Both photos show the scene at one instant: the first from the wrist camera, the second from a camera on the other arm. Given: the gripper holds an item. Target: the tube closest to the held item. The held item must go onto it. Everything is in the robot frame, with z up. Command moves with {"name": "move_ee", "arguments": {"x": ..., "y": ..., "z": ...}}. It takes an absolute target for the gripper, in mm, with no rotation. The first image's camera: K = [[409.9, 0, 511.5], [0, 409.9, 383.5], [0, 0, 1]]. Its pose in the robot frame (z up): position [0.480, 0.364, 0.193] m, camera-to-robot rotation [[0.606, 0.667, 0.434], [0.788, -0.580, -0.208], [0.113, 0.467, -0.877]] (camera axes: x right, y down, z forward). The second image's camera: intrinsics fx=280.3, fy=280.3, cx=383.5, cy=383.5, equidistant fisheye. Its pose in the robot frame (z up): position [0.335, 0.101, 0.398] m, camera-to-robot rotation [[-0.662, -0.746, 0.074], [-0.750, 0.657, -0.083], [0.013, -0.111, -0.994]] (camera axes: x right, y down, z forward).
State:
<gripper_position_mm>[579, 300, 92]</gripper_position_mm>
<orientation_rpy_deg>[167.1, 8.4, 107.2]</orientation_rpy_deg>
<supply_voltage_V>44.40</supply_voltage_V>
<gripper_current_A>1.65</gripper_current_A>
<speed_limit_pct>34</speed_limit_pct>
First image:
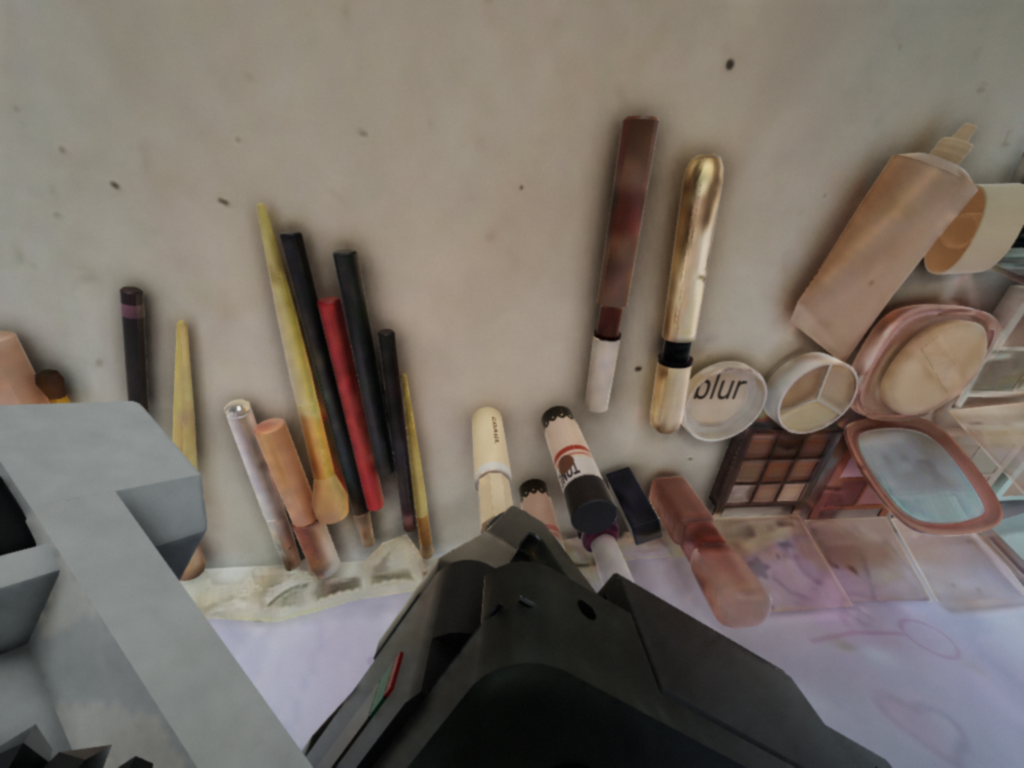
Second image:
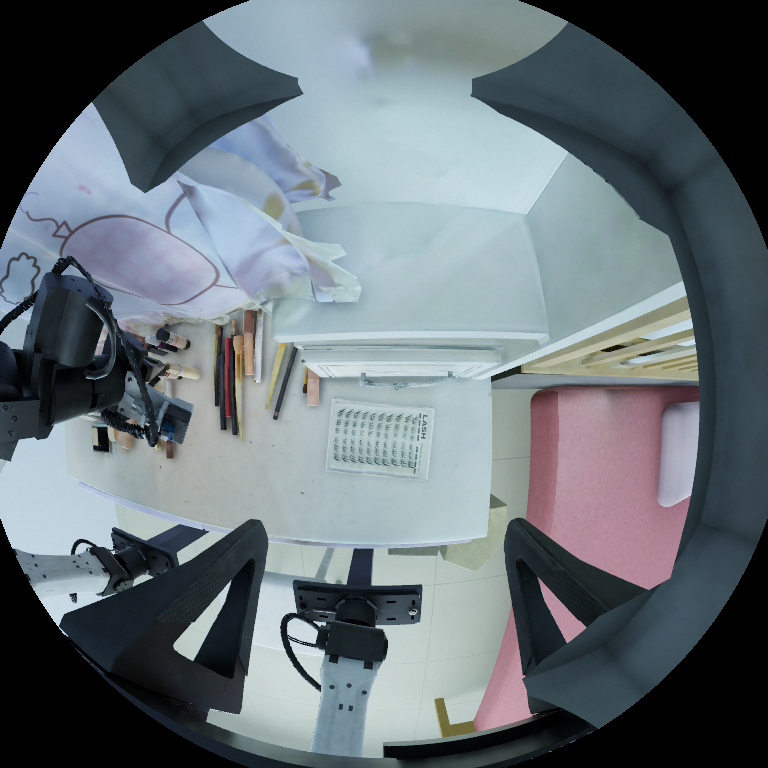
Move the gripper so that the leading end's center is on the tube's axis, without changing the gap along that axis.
{"name": "move_ee", "arguments": {"x": 581, "y": 294, "z": 92}}
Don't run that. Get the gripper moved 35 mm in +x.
{"name": "move_ee", "arguments": {"x": 614, "y": 300, "z": 92}}
